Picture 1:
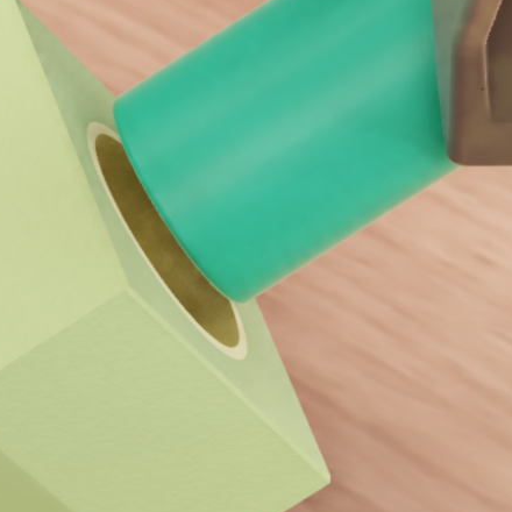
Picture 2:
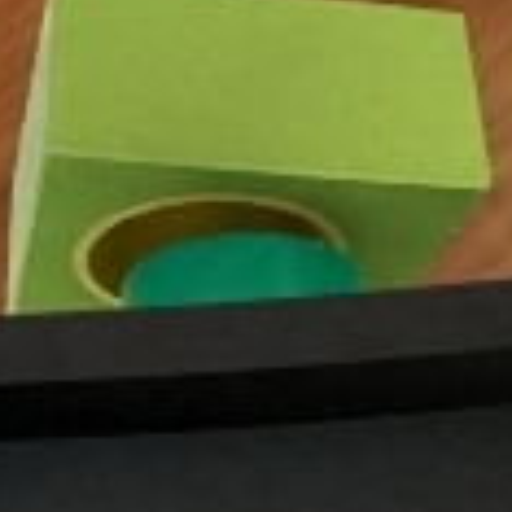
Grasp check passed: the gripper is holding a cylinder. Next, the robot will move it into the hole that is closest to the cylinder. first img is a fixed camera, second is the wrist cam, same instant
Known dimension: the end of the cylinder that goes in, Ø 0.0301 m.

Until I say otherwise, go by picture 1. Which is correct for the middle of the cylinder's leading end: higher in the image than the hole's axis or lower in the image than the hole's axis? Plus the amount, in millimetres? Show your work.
Leading end at [176, 203], hole at [167, 240]
Gap along the axis ≈ 3.0 mm
Pushed straight in, it lands at [156, 216]
Its miss has a component of 26.5 px up in the image
Scale that way ≈ 8.18 px/mm
Offset = 26.5 / 8.18 = 3.2 mm
Final answer: 3.2 mm higher

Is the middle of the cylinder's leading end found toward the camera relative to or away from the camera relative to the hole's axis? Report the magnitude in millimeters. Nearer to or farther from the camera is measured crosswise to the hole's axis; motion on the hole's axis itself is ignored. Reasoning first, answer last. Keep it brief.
Picture 1: leading end at [176, 203], hole at [167, 240]
Picture 2: leading end at [242, 284], hole at [210, 262]
Let g be the gap along the axis, d the offset away from picture 1's camera, and s the offset downward in picture 1
s ≈ -3.2 mm
In picture 1 it looks 3.4 mm out along the axis: 0.98 g + 0.21 d = 3.4
In picture 2 it looks 3.8 mm across the axis (right is positive): 0.48 d - 0.87 s = 3.8
Solving: g = 3.0 mm, d = 2.1 mm
Final answer: 2.1 mm away

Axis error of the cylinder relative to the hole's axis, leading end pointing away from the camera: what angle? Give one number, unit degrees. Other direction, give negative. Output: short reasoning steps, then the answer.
Leading end at [176, 203]
30 mm back along its center line: [383, 74]
If it were straight, that would be at [380, 72]
The difference has a component of 0.8 px away from the camera
At about 1.18 px/mm, that's 0.8 / 1.18 = 0.7 mm
Its rear end leans asin(0.7 / 30) = 1° that way, so its leading end points toward the camera
Final answer: -1

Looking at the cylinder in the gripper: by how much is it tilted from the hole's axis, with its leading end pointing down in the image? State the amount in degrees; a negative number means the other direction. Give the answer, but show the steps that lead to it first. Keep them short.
Leading end at [176, 203]
30 mm back along its center line: [383, 74]
If it were straight, that would be at [380, 72]
The difference has a component of 3.9 px down in the image
At about 8.24 px/mm, that's 3.9 / 8.24 = 0.5 mm
Its rear end leans asin(0.5 / 30) = 1° that way, so its leading end points up in the image
Final answer: -1

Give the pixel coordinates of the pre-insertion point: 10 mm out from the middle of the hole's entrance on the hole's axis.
[235, 196]

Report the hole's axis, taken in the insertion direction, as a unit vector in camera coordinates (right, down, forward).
[-0.84, 0.53, 0.14]

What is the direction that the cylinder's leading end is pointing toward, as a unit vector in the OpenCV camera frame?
[-0.85, 0.52, 0.12]

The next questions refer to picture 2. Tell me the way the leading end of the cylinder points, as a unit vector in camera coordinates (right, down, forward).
[-0.05, -0.81, 0.58]

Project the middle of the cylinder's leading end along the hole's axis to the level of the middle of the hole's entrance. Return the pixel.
[241, 262]

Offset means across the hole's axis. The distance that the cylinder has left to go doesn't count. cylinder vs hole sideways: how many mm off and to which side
3.8 mm, right
